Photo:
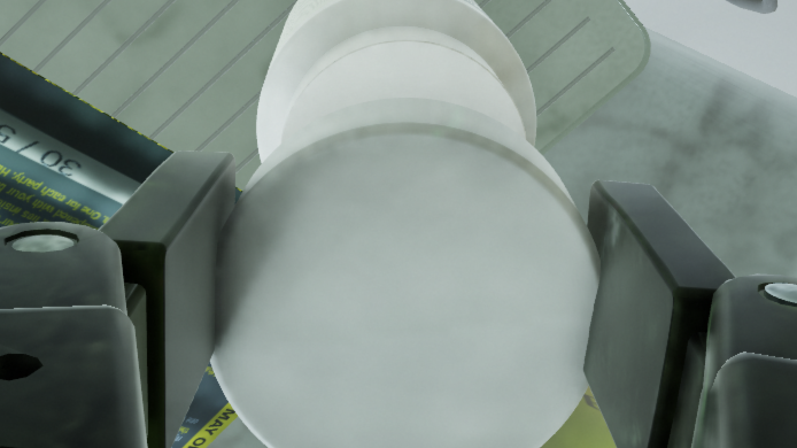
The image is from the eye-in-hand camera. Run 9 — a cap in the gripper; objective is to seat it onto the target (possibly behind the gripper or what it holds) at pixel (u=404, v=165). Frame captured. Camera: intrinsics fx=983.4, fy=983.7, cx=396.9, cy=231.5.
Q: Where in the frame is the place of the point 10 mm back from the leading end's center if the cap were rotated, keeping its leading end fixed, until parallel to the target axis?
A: [409, 308]

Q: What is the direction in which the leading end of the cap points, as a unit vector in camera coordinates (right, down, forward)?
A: [0.01, -0.32, 0.95]

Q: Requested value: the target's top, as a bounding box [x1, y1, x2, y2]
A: [279, 41, 529, 280]

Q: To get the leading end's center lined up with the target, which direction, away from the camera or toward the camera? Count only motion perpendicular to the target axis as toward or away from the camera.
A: Toward

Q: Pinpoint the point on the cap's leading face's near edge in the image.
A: [373, 98]

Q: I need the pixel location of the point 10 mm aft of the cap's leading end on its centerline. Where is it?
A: [404, 305]

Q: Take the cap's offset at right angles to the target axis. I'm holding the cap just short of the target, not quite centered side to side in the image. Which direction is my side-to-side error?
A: Leftward.

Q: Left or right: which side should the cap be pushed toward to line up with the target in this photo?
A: right

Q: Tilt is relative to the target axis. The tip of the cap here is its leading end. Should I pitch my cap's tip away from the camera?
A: No.

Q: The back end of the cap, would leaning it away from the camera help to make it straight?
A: Yes

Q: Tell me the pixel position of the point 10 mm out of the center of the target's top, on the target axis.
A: [408, 184]

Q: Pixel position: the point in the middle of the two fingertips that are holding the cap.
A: [407, 239]

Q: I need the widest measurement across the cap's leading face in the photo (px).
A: 361

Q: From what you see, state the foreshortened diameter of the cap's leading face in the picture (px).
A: 335

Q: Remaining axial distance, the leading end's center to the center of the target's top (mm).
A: 36 mm

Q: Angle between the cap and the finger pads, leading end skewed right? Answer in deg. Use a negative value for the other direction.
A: 0

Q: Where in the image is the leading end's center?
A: [404, 275]

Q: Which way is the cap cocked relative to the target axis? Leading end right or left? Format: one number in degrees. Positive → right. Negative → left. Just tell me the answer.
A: 3

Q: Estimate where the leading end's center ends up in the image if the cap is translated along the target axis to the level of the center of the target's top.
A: [391, 190]

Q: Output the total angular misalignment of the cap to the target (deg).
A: 4
